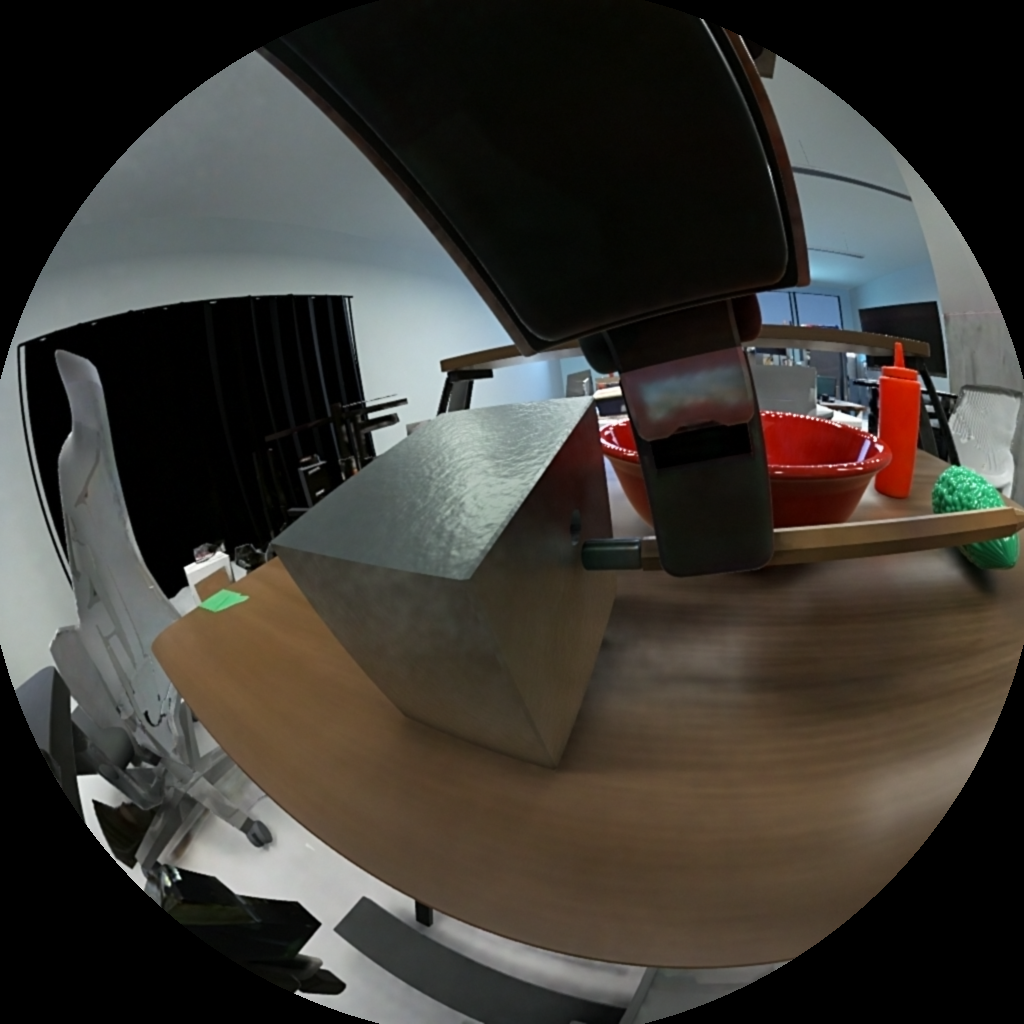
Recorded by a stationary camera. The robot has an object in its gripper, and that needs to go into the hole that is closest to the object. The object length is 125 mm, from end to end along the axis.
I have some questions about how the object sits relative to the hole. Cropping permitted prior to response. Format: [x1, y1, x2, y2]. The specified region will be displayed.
[550, 460, 680, 590]
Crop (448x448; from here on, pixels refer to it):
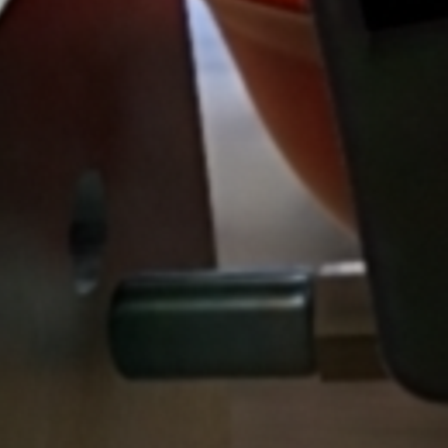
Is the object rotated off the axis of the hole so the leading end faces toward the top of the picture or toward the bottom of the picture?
Down
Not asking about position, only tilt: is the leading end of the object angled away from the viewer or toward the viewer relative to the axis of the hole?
Away
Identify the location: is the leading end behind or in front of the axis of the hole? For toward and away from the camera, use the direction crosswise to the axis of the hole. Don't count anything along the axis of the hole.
Behind
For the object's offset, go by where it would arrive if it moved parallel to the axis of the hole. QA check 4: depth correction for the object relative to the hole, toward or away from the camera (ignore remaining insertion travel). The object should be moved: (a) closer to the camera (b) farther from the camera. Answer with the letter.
a
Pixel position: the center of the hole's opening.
(89, 231)
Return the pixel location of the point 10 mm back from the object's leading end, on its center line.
(274, 324)
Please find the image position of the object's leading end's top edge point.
(118, 274)
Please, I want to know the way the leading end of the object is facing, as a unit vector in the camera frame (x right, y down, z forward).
[-0.87, 0.07, 0.49]
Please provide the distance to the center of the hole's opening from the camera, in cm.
7.7 cm
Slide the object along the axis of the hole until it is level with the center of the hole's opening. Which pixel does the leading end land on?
(100, 327)
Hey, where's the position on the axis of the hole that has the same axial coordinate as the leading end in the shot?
(109, 232)
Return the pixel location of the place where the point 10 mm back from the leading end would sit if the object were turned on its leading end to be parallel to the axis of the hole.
(275, 338)
